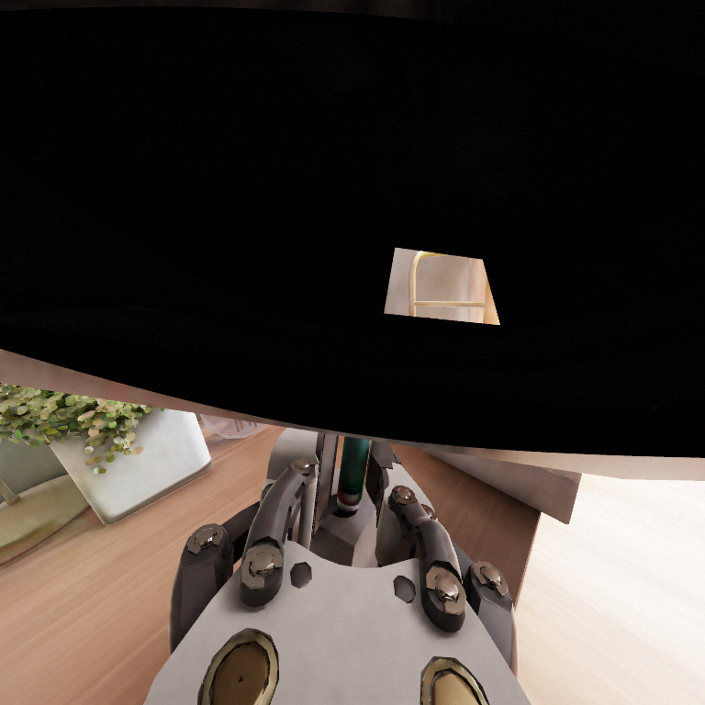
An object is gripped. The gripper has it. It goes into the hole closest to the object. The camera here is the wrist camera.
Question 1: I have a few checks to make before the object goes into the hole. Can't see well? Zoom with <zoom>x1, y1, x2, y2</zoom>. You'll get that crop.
<zoom>270, 430, 400, 560</zoom>
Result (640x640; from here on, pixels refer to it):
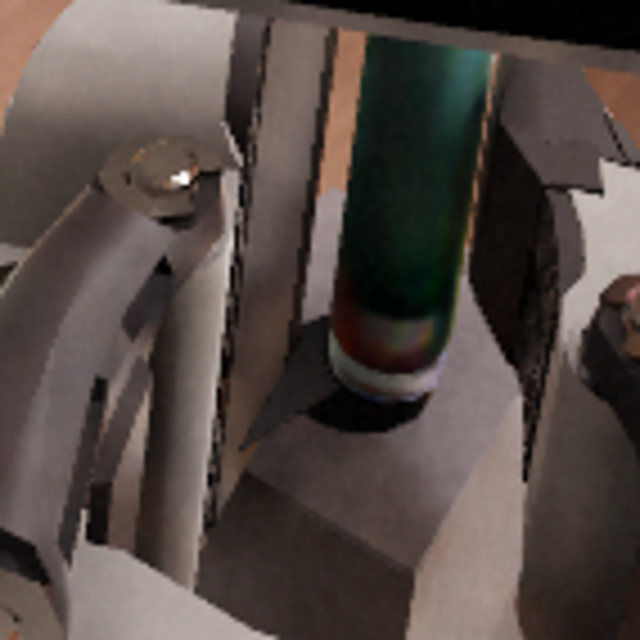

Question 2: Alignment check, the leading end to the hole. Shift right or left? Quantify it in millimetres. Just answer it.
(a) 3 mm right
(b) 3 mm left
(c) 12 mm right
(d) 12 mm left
b

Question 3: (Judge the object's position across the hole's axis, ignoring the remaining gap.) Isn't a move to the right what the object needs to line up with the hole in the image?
No
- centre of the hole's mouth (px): [355, 369]
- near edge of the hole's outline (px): [345, 433]
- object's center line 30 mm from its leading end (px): [417, 133]
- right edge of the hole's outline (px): [434, 384]
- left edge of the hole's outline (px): [277, 355]
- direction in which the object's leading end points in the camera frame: [-0.13, 0.98, 0.12]
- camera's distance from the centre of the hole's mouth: 17.1 cm

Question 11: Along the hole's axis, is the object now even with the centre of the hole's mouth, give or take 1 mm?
yes
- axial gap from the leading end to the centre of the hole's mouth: 1 mm
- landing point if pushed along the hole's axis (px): [385, 362]
